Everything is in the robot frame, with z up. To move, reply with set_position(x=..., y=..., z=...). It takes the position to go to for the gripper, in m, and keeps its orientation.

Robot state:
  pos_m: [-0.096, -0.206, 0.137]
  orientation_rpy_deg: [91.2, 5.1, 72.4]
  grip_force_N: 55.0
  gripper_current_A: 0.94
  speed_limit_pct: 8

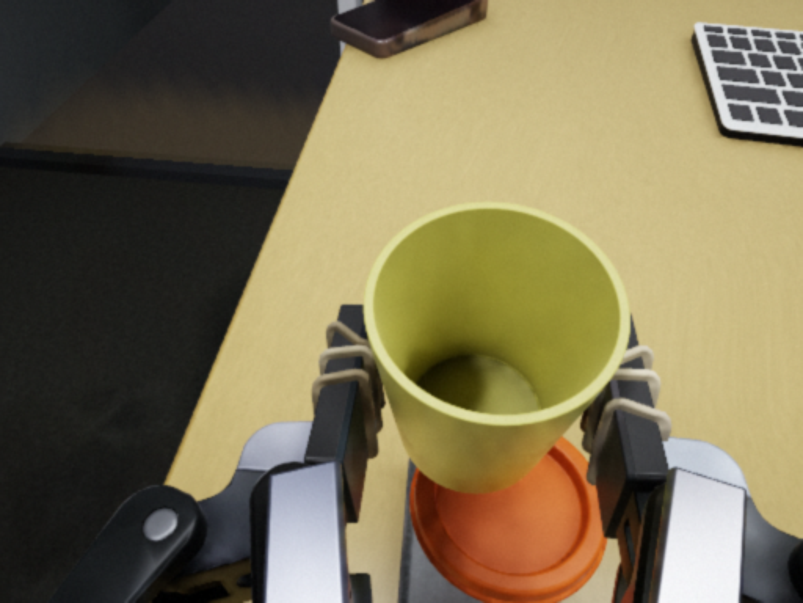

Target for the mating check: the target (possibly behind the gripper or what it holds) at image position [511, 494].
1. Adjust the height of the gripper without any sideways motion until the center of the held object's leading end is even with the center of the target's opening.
set_position(x=-0.096, y=-0.206, z=0.117)
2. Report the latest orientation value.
[91.2, 5.1, 72.4]
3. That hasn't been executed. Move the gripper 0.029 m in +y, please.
set_position(x=-0.096, y=-0.177, z=0.137)
